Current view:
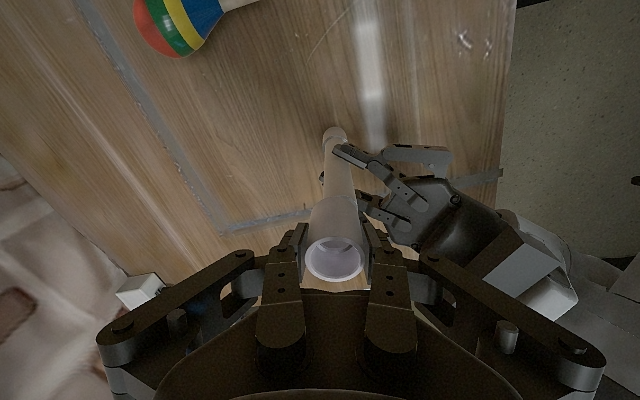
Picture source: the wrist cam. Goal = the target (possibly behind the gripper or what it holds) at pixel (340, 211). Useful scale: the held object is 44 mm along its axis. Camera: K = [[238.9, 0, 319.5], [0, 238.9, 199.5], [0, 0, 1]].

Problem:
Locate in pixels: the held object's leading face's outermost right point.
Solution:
(358, 216)
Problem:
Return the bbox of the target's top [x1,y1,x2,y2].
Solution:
[322, 195, 357, 225]
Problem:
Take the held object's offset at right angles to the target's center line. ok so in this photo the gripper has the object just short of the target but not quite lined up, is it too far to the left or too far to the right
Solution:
too far to the left
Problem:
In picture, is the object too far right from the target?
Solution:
No
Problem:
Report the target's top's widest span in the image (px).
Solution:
36 px
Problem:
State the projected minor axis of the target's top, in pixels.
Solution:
29 px
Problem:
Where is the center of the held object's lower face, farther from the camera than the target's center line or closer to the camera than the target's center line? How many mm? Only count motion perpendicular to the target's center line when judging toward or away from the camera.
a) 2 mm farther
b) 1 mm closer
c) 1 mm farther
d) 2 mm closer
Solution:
d
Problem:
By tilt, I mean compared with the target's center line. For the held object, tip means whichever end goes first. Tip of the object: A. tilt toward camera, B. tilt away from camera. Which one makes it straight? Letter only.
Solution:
A
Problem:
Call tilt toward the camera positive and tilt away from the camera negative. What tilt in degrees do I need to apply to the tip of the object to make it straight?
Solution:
+2°
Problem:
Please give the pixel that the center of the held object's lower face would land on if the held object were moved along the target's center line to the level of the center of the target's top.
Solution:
(334, 209)
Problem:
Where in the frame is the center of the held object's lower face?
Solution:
(334, 217)
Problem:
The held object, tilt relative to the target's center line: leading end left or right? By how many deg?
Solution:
Right, 1°
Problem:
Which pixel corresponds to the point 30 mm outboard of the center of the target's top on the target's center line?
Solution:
(341, 236)
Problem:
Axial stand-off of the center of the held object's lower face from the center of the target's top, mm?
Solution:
10 mm
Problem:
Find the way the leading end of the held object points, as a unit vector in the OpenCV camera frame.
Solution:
[0.05, -0.49, 0.87]
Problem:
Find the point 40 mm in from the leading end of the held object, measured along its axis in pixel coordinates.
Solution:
(334, 256)
